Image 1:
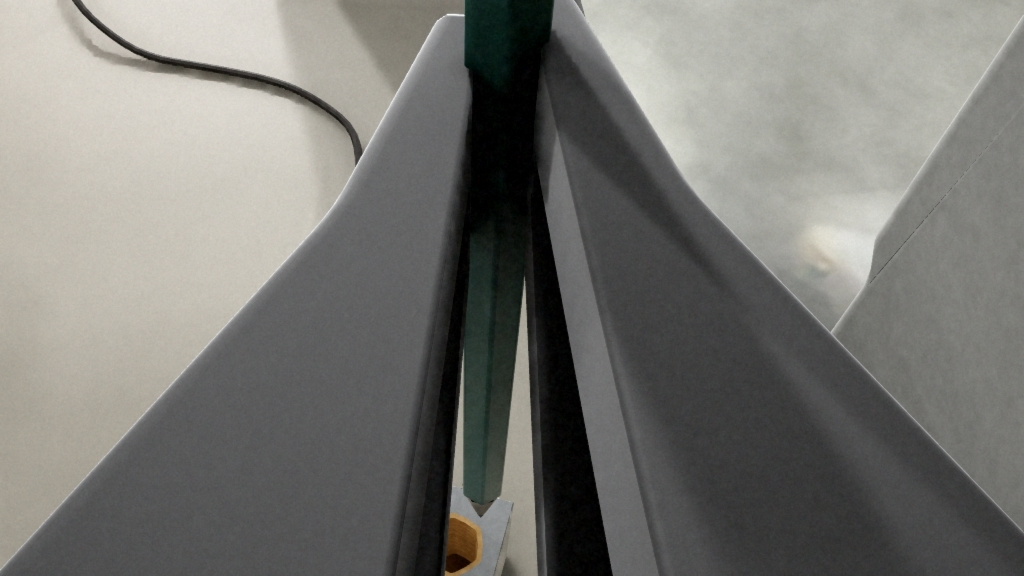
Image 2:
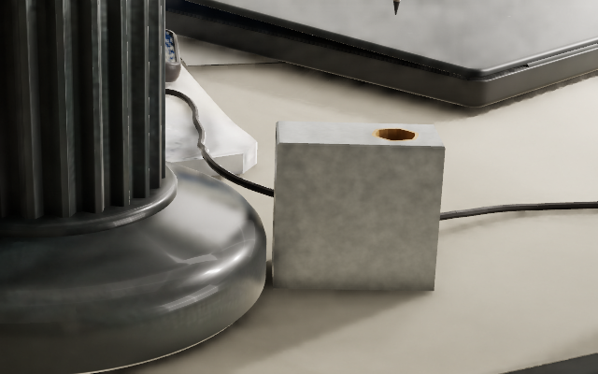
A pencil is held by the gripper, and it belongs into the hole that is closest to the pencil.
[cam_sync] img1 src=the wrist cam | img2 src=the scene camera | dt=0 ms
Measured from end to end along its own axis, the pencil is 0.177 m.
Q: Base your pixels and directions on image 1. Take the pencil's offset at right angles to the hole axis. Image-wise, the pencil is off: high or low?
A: Low
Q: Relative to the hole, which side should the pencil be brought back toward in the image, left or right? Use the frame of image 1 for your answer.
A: Left
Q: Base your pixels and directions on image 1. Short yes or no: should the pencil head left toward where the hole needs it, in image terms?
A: Yes
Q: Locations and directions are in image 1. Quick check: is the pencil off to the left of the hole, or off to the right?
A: It's off to the right.
